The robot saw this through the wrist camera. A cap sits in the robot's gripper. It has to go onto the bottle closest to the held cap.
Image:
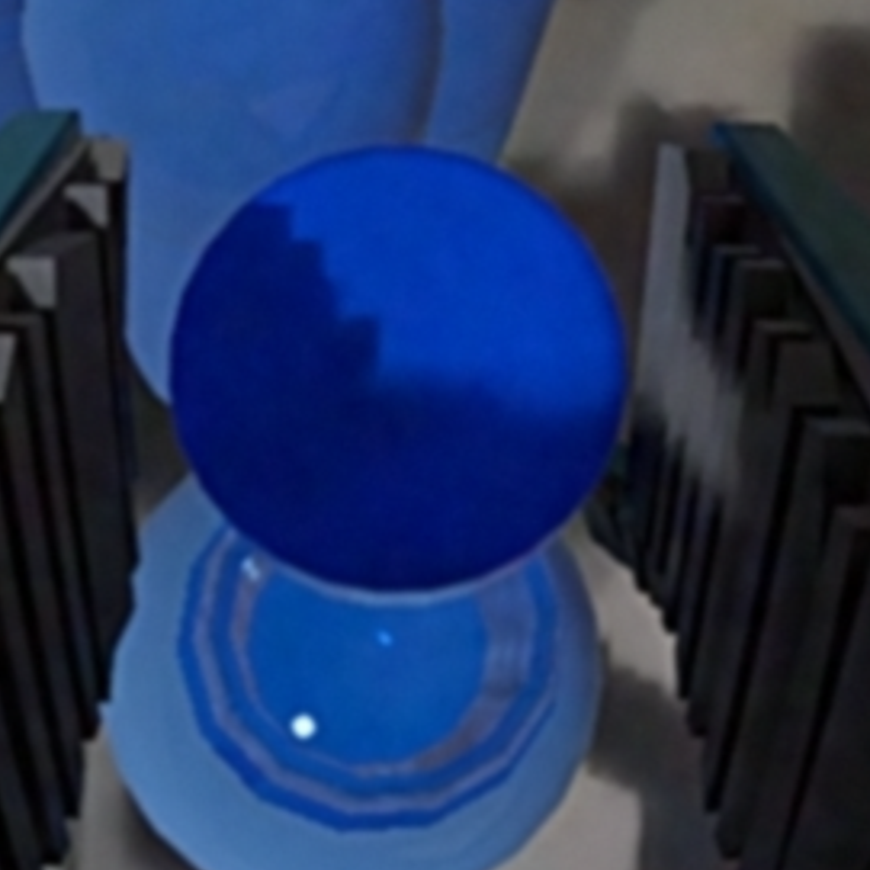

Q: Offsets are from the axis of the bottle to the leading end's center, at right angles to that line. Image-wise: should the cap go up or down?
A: Down
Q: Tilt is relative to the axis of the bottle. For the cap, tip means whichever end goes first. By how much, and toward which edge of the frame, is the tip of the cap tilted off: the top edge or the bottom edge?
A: 4° toward the top edge
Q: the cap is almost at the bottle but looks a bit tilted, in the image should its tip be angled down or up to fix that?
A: its tip should be angled down.
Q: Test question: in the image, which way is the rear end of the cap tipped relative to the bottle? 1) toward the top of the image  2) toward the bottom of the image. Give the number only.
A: 2
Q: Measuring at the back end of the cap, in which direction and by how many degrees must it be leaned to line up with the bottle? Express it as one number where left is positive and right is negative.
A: -4°
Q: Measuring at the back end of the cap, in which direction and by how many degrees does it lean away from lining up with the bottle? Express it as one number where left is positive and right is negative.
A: +4°
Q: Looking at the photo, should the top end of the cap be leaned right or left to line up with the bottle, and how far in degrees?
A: Right, 4°
